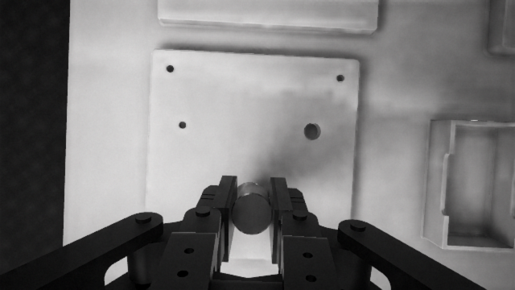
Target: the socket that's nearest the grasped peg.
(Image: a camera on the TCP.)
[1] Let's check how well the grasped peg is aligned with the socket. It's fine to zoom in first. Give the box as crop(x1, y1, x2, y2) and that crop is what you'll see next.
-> crop(210, 150, 310, 250)
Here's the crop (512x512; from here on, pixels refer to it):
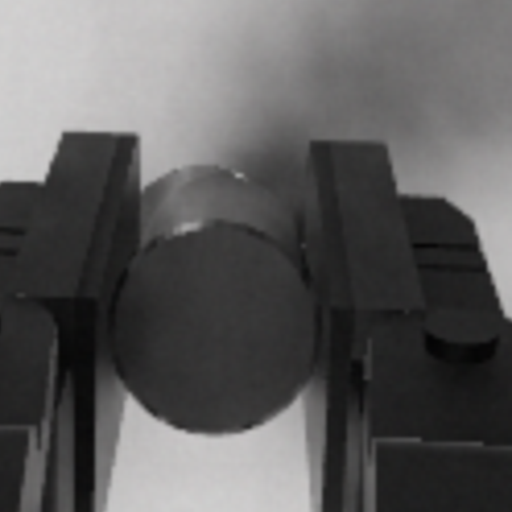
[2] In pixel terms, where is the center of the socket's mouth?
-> x=202, y=248
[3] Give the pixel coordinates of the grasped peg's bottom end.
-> x=221, y=252
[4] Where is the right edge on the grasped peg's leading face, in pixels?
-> x=299, y=252
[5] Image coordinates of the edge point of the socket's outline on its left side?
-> x=119, y=248
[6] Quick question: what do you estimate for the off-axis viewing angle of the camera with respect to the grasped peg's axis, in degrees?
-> 7
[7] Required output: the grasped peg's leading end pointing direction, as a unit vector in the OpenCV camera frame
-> [0.00, 0.04, 1.00]
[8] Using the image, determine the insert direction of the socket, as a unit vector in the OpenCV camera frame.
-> [-0.01, -0.04, 1.00]
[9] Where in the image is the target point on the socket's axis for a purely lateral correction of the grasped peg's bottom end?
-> x=201, y=253
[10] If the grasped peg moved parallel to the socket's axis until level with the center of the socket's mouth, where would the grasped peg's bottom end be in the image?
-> x=221, y=247
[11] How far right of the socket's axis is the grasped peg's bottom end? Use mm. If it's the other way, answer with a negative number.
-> 2.0
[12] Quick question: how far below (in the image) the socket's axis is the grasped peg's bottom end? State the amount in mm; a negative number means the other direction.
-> -0.2
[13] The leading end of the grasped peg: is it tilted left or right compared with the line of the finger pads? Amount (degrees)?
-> 0°
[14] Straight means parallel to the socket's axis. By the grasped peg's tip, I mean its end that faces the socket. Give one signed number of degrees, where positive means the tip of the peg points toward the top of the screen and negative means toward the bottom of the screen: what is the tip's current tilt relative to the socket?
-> -5
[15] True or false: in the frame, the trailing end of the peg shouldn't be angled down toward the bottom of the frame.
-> False
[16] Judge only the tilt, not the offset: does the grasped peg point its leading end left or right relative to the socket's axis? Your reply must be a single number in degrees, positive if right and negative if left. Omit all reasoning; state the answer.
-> 0
